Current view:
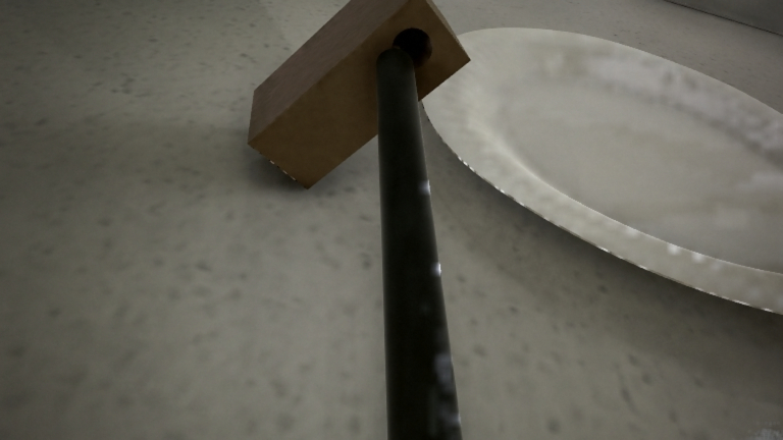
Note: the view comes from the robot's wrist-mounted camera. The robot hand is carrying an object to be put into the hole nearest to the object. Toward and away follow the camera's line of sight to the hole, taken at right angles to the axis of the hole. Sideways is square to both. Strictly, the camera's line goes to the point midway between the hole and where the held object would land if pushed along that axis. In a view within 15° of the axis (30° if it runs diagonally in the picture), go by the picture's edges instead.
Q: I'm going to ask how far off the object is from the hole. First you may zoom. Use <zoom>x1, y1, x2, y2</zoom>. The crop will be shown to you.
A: <zoom>290, 0, 460, 170</zoom>
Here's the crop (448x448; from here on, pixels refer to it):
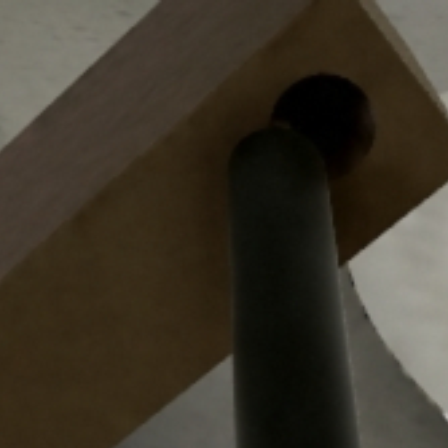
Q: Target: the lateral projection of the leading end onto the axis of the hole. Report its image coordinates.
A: [327, 141]
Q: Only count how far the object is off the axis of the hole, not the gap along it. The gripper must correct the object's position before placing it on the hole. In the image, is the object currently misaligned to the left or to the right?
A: To the left
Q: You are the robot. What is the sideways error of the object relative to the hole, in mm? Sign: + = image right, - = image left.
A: -6 mm
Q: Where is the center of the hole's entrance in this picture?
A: [322, 129]
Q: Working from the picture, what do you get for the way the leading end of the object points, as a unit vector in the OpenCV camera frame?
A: [-0.03, -0.72, 0.69]
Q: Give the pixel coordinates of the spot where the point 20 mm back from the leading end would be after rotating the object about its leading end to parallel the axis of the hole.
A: [309, 269]
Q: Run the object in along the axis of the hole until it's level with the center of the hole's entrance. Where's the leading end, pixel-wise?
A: [272, 159]
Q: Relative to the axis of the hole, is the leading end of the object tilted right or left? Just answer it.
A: right
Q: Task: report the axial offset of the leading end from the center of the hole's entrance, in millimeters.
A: 3
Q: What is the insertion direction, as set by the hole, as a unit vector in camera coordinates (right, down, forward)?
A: [-0.14, -0.66, 0.74]
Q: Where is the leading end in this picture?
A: [276, 171]
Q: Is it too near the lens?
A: No
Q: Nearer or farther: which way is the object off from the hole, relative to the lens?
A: Farther
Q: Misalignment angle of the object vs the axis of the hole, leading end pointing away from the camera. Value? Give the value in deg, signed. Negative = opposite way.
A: -2
